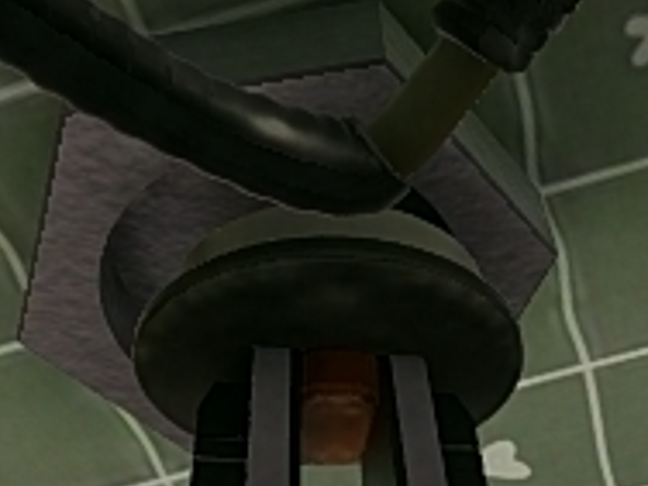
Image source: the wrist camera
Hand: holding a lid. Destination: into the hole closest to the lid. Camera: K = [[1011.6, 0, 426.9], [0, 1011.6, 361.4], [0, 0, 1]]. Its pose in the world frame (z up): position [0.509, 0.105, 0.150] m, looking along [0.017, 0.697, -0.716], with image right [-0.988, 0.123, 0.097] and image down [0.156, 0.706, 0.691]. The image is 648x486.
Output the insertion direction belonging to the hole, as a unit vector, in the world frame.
[0.00, 0.00, -1.00]
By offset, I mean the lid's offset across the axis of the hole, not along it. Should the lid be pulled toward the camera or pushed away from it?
pushed
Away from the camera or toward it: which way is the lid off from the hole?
toward
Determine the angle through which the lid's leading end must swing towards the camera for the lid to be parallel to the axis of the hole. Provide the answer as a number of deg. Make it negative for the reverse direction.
-13
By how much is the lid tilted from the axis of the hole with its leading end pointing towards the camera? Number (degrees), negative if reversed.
+13
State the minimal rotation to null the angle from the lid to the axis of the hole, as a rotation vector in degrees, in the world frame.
[13, -4, 0]
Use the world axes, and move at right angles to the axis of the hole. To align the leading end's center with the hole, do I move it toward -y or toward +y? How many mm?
+y, 3 mm
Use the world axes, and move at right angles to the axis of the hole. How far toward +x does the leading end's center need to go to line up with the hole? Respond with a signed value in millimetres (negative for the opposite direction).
+8
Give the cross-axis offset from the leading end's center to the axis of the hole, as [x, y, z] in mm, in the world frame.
[8.2, 3.4, 0.0]
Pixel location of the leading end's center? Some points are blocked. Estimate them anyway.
(331,303)
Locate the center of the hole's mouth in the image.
(286,300)
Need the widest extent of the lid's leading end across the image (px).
310 px
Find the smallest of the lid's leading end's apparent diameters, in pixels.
185 px
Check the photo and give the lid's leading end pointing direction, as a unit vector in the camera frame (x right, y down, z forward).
[-0.06, -0.84, 0.55]
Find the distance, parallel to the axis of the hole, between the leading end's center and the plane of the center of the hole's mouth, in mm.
7 mm
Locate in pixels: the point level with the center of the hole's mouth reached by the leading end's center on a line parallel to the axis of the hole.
(330,276)
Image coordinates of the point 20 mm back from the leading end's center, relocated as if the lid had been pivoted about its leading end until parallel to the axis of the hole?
(335,392)
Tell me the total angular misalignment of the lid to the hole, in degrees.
13 degrees
